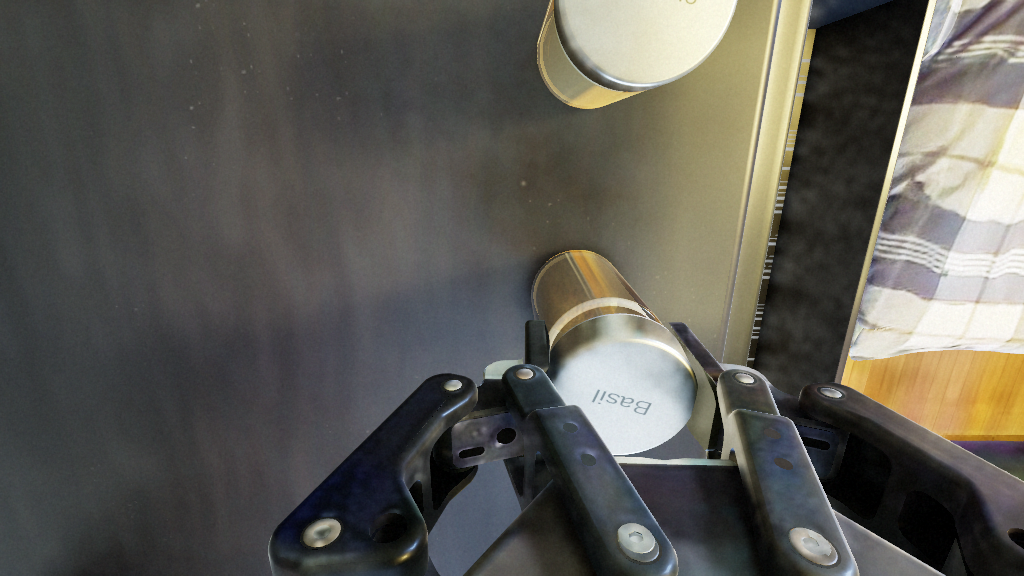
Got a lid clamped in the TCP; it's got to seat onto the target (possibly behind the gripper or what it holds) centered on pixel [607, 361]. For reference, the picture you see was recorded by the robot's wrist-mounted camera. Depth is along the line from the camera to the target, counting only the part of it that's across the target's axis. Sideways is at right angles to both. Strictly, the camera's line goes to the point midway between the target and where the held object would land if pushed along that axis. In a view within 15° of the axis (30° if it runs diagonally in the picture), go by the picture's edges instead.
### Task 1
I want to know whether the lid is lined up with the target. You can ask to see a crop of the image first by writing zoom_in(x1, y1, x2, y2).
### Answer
zoom_in(480, 250, 710, 480)
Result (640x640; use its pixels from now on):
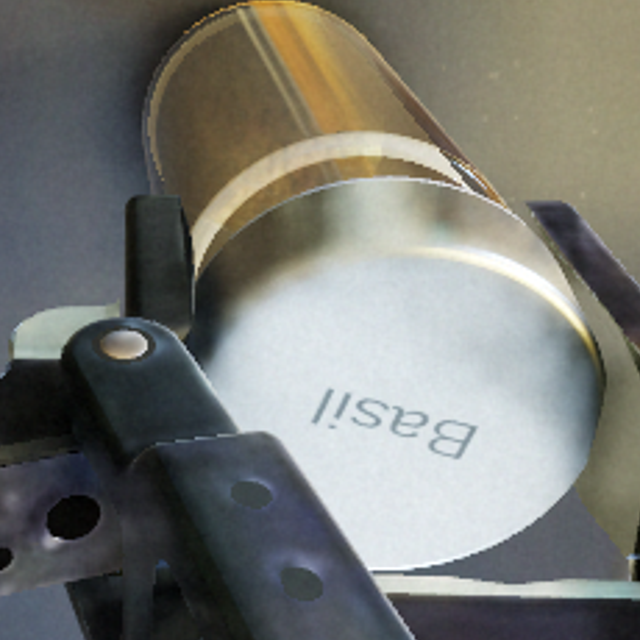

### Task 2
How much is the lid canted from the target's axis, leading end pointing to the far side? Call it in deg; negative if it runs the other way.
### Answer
-8

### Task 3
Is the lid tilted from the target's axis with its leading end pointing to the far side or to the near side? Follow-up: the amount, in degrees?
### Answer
near side, 8°

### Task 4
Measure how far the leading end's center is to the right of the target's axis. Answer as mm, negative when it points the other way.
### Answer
0.3

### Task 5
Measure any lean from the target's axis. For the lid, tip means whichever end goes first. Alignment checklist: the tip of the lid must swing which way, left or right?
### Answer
left
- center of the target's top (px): (354, 310)
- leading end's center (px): (372, 342)
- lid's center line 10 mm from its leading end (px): (387, 399)
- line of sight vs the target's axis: 29°
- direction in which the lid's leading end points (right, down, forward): [0.03, -0.46, 0.89]
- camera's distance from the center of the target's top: 16.3 cm
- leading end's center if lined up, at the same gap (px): (370, 344)
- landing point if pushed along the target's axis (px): (356, 307)
